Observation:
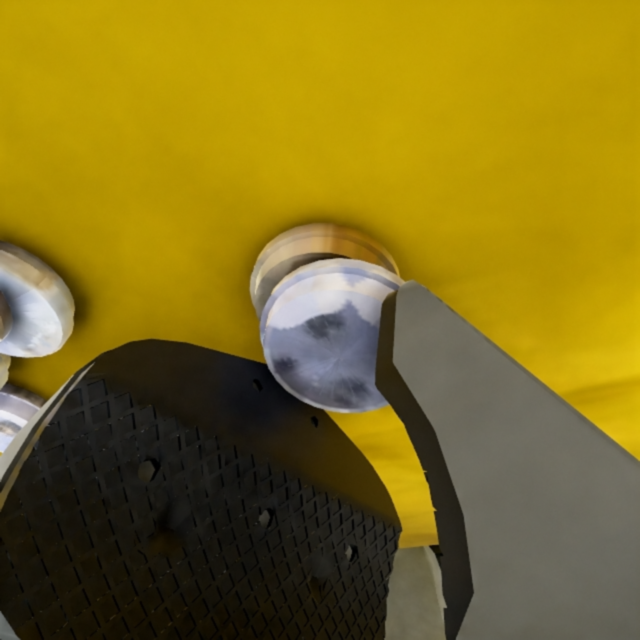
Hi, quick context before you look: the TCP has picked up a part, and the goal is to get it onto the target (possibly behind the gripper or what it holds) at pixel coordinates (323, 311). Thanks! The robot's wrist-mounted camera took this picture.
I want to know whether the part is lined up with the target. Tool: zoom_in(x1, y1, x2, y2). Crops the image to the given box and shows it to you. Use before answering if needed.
zoom_in(180, 160, 530, 510)
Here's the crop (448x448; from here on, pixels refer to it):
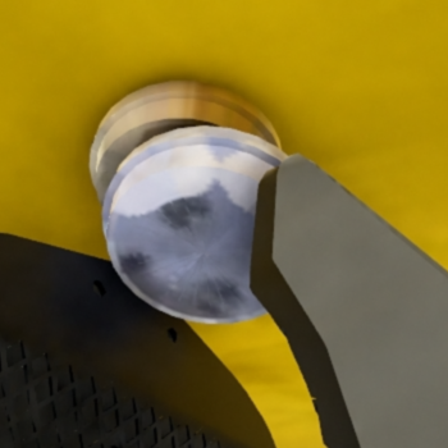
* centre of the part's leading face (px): (211, 218)
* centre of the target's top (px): (183, 193)
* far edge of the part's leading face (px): (202, 294)
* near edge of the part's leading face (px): (223, 124)
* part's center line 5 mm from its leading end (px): (206, 244)
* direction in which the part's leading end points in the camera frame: [0.16, -0.57, 0.80]
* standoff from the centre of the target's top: 5 mm
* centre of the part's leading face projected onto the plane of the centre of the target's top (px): (213, 193)
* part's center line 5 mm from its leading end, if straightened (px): (209, 248)

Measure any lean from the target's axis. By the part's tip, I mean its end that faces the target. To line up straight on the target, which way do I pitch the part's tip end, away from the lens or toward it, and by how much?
Toward the lens, 7.1°

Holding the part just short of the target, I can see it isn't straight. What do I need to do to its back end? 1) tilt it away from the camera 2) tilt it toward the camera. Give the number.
1

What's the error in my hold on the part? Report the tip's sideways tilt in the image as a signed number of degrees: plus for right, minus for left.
4.8°

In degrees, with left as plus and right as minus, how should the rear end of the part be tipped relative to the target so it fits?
-4.8°
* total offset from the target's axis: 4 mm
